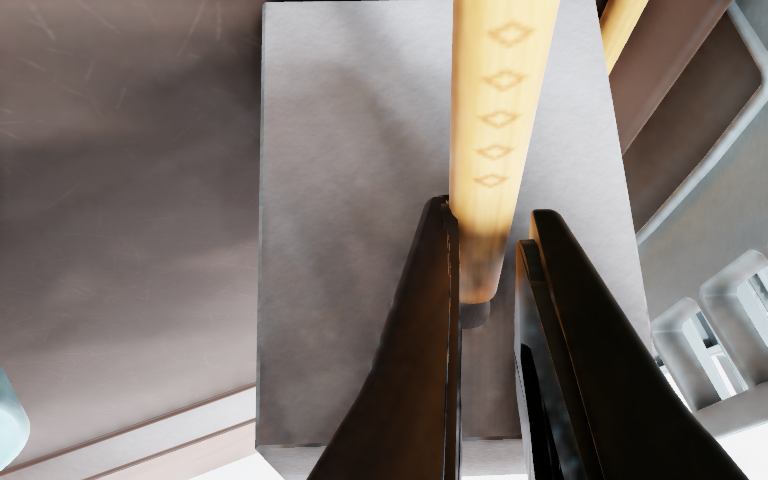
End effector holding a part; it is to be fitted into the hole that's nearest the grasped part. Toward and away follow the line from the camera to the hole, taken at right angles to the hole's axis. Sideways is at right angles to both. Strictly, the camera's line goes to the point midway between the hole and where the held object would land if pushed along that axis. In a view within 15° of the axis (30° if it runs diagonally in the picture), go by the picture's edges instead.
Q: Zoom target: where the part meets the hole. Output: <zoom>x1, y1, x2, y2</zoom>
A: <zoom>370, 200, 540, 370</zoom>
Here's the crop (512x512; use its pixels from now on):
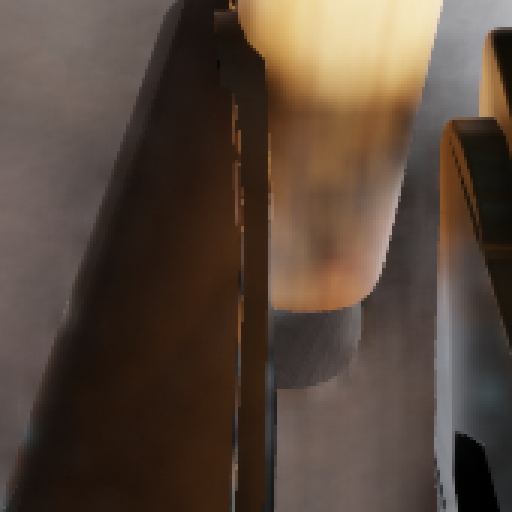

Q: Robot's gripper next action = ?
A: Swing the part's back end 5 degrees right, pivoting on its leading end. Move the part 2.3 mm toward the camera. Then guide it straight in.

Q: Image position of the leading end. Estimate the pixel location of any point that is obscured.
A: (307, 251)

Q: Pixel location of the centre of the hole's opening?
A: (279, 307)

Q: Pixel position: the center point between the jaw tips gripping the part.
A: (325, 120)

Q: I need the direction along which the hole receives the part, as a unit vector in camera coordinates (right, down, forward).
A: [-0.03, 0.37, 0.93]

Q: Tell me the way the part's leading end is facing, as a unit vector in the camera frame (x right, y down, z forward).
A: [0.06, 0.39, 0.92]

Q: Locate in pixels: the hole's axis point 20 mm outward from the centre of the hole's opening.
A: (339, 164)

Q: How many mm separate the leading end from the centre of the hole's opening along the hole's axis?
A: 2.7 mm

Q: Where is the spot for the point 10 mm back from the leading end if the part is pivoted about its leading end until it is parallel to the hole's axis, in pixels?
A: (338, 179)

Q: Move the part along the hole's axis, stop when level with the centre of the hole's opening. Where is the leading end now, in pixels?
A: (299, 268)
